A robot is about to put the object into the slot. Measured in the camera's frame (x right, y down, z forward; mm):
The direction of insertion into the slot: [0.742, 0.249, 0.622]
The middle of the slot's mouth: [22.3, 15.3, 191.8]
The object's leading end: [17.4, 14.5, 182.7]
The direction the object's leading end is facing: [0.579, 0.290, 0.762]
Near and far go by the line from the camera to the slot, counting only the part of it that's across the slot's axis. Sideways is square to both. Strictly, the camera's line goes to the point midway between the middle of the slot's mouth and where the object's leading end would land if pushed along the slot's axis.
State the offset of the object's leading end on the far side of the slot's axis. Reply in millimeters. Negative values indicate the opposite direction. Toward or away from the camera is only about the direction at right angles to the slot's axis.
-4.1
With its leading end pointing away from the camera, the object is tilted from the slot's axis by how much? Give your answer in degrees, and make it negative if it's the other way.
11.7
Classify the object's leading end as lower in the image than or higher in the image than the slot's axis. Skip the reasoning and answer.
Lower
